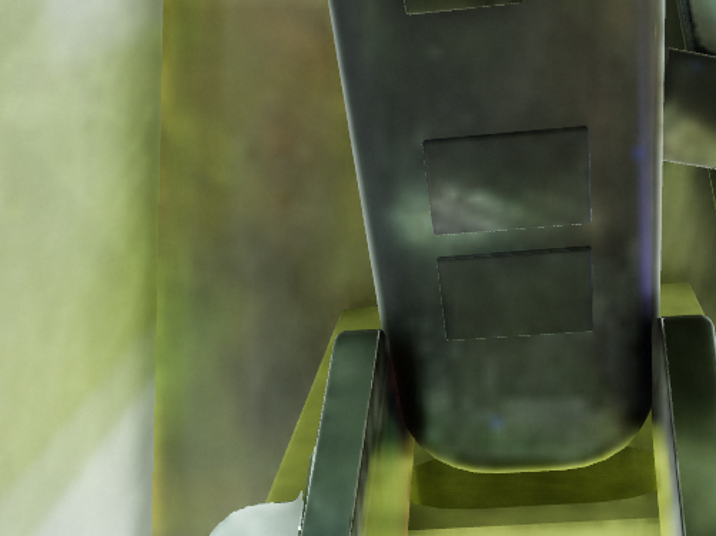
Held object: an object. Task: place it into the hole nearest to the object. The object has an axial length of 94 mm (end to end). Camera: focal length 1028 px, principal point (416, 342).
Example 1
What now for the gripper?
Tilt the object's tail end 11° to the far side, pivoting on its leading end. Then slide it straight in.

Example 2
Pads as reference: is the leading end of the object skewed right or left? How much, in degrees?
1° left
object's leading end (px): (529, 456)
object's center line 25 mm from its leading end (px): (518, 312)
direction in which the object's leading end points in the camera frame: [0.12, 0.82, 0.56]
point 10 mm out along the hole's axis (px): (528, 417)
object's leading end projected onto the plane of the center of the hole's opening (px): (531, 477)
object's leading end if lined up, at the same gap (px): (531, 456)
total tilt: 11°
